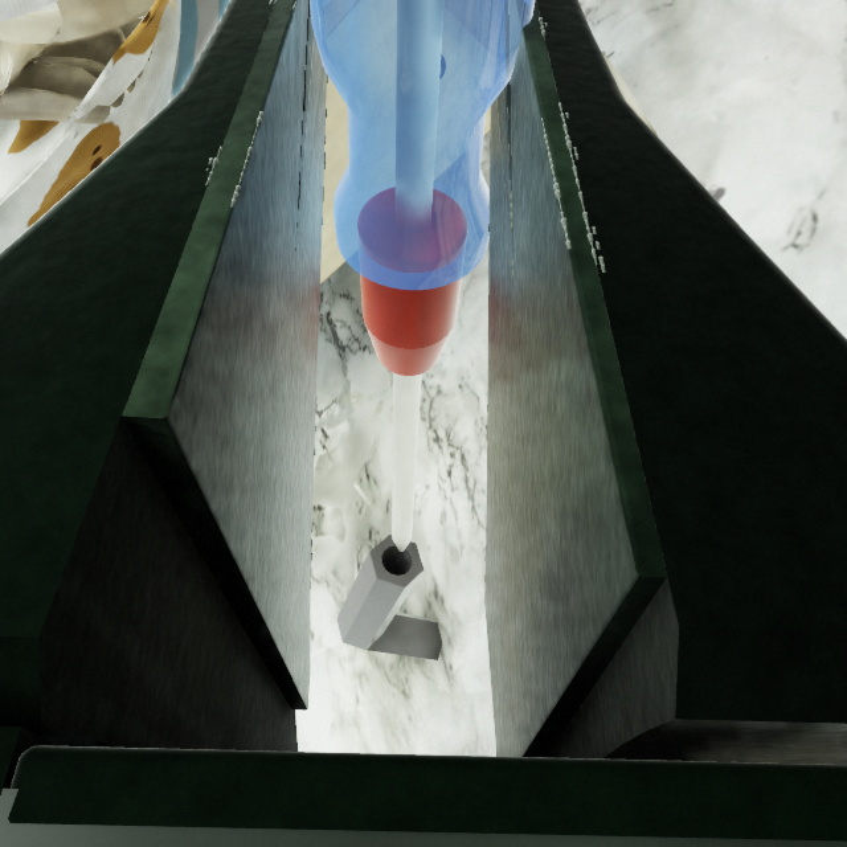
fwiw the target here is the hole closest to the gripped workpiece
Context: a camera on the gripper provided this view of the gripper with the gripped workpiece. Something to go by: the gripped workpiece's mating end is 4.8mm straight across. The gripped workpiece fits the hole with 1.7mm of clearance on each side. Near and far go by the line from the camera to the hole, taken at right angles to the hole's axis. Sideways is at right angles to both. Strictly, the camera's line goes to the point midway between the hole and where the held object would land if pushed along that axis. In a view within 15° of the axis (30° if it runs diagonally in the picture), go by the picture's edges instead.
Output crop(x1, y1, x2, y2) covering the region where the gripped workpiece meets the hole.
crop(330, 470, 470, 610)
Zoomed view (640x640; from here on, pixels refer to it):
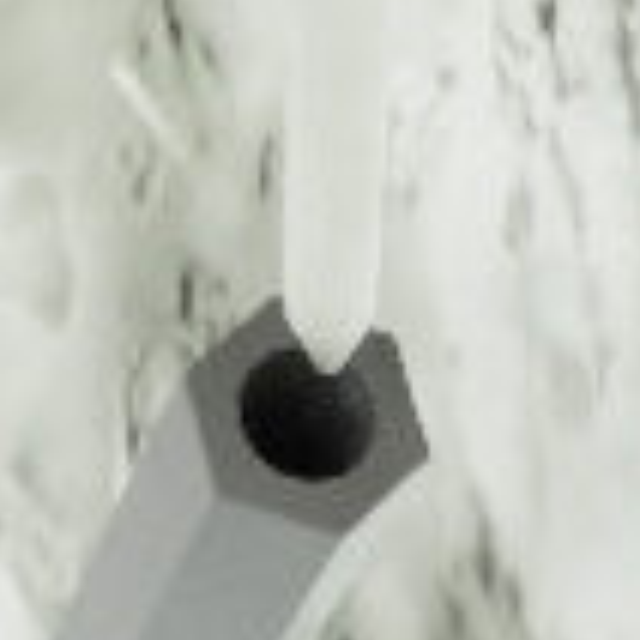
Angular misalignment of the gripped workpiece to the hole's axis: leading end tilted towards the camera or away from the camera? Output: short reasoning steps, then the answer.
Leading end at (328, 362)
30 mm back along its center line: (336, 120)
If it were straight, that would be at (474, 101)
The difference has a component of 75.3 px towards the camera
At about 17.73 px/mm, that's 75.3 / 17.73 = 4.2 mm
Its back end leans asin(4.2 / 30) = 8° that way, so its leading end points away from the camera
Answer: Away
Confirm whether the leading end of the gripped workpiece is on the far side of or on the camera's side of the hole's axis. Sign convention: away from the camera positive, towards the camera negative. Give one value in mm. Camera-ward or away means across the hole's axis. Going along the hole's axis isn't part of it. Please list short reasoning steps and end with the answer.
Leading end at (328, 362), hole at (307, 413)
Gap along the axis ≈ 7.3 mm
Pushed straight in, it lands at (297, 417)
Its miss has a component of 8.2 px towards the camera
Scale that way ≈ 15.94 px/mm
Offset = 8.2 / 15.94 = 0.5 mm
Answer: -0.5
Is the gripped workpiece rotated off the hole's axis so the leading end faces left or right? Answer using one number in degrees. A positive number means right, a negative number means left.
10
